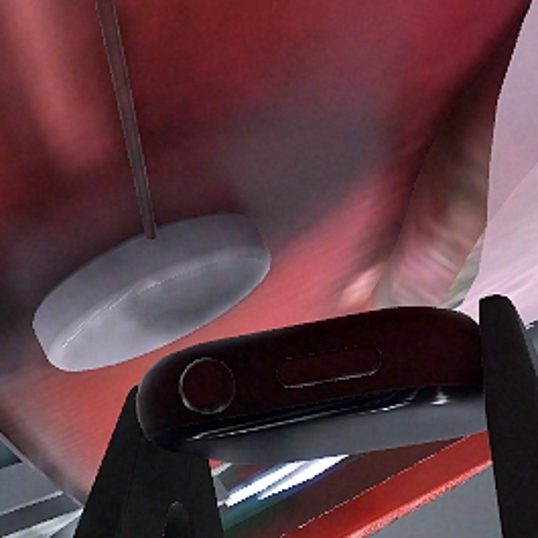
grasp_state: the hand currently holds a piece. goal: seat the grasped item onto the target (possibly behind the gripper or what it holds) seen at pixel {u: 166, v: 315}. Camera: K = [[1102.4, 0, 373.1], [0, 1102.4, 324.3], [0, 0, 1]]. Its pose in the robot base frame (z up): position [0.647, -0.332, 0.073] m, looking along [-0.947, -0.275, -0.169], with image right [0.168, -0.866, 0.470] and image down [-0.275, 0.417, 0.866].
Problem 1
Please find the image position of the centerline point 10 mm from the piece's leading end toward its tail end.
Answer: [341, 425]

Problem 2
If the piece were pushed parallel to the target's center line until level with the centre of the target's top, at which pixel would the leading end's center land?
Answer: [288, 265]

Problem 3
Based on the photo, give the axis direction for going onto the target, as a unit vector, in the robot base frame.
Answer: [0.00, 0.00, -1.00]

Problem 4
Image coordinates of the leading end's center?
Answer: [332, 348]

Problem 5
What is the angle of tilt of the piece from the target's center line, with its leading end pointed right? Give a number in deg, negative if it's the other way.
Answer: 21

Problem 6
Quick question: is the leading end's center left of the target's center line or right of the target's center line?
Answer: right

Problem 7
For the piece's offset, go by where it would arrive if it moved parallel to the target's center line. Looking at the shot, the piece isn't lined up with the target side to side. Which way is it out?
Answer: Right

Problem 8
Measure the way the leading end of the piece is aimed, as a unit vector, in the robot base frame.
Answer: [0.02, -0.36, -0.93]

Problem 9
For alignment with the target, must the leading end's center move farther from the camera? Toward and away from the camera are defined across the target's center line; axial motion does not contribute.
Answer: no

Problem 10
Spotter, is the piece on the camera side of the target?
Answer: No

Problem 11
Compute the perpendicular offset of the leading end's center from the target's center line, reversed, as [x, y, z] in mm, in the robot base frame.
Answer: [2.5, 17.3, 0.0]

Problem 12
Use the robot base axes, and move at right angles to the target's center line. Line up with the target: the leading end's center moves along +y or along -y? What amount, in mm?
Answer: +y, 17.3 mm

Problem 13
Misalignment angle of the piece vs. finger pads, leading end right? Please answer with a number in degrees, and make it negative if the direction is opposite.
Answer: 1

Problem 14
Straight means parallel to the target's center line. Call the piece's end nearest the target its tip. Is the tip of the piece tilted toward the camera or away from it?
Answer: away

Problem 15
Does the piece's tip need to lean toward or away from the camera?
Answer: It needs to lean toward the camera.

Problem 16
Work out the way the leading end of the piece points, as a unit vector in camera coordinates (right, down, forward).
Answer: [-0.12, -0.97, 0.23]

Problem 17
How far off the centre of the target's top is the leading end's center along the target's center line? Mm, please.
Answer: 12.3 mm
